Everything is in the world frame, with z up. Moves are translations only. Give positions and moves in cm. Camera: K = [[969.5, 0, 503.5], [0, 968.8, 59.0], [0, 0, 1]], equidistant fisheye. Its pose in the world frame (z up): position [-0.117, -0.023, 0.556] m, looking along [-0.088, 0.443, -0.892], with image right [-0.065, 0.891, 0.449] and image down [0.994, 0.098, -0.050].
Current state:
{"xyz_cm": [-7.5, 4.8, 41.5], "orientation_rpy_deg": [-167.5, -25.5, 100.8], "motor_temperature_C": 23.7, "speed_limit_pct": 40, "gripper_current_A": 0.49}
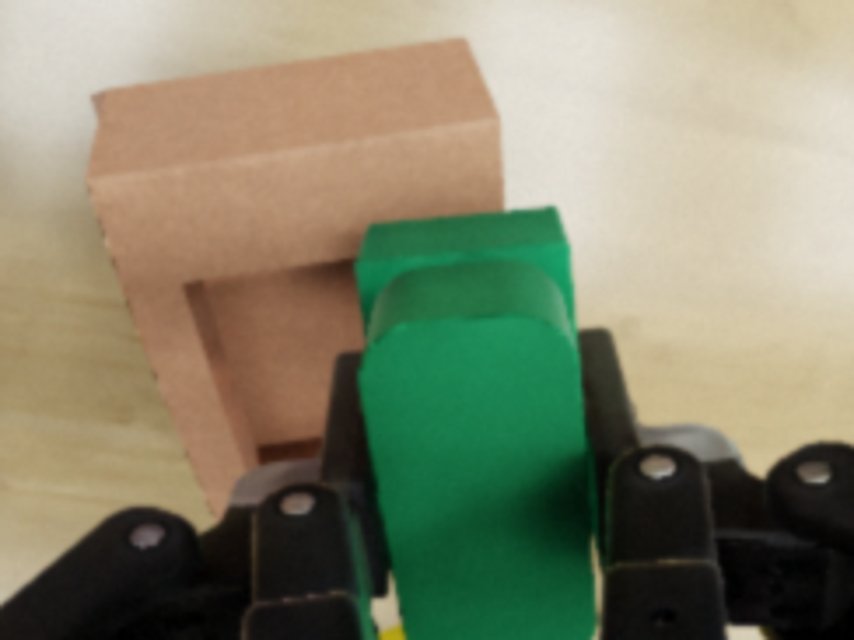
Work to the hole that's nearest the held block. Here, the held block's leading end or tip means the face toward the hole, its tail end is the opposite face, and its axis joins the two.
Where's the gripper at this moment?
[-7.5, 4.8, 41.5]

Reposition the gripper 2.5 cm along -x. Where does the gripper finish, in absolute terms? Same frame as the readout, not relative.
[-10.0, 4.8, 41.5]

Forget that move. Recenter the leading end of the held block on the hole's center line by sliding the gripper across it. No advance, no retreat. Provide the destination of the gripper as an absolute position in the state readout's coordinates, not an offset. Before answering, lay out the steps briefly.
Now at [-7.5, 4.8, 41.5]
Move by [1.6, -2.4, -1.4]
x: -7.5 + 1.6 = -5.9
y: 4.8 - 2.4 = 2.4
z: 41.5 - 1.4 = 40.1
Answer: [-5.9, 2.4, 40.1]
